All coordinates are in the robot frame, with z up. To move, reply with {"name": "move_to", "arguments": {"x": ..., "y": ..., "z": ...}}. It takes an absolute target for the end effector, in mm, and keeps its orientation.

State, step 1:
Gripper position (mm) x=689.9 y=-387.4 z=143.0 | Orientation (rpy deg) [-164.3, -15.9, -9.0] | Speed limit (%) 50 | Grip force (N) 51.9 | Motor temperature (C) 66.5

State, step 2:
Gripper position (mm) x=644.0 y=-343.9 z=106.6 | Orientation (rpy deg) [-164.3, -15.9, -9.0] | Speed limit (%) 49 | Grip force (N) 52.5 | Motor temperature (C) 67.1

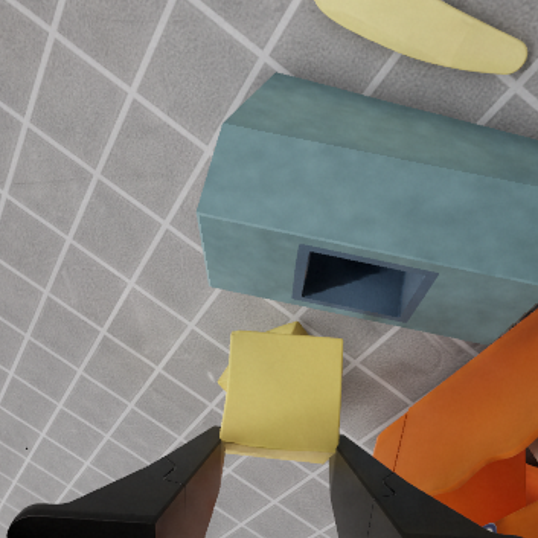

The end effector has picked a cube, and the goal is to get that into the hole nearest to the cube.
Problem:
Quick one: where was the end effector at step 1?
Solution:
x=689.9 y=-387.4 z=143.0
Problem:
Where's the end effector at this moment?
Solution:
x=644.0 y=-343.9 z=106.6
